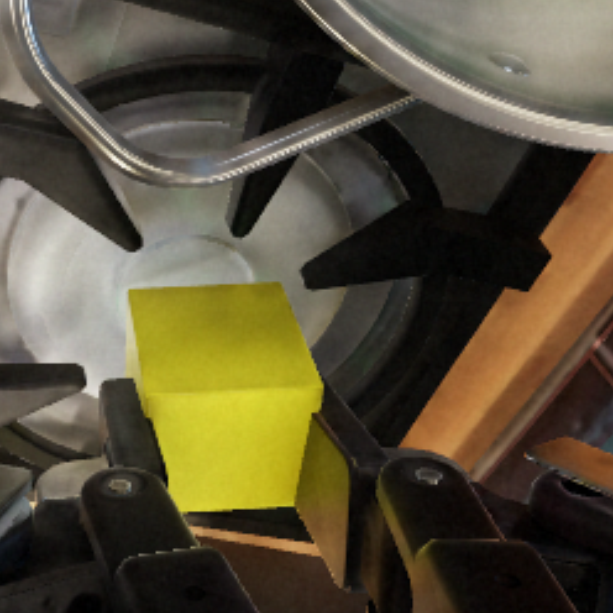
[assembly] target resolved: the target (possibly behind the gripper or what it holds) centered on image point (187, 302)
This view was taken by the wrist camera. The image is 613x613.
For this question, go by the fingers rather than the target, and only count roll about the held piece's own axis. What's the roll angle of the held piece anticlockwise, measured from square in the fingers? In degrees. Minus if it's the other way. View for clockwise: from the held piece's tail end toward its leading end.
1

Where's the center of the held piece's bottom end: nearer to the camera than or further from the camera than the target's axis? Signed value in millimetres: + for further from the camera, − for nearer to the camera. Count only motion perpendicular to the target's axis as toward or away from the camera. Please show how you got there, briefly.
Leading end at x=199, y=343, target at x=187, y=302
Gap along the axis ≈ 22.2 mm
Pushed straight on, it lands at x=180, y=277
Its miss has a component of 26.1 px nearer to the camera
Scale that way ≈ 3.62 px/mm
Offset = 26.1 / 3.62 = 7.2 mm
Final answer: -7.2

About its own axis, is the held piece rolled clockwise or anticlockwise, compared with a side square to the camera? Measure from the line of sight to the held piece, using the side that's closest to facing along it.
clockwise
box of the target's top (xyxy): [122, 246, 253, 353]
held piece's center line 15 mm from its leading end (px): x=213, y=396
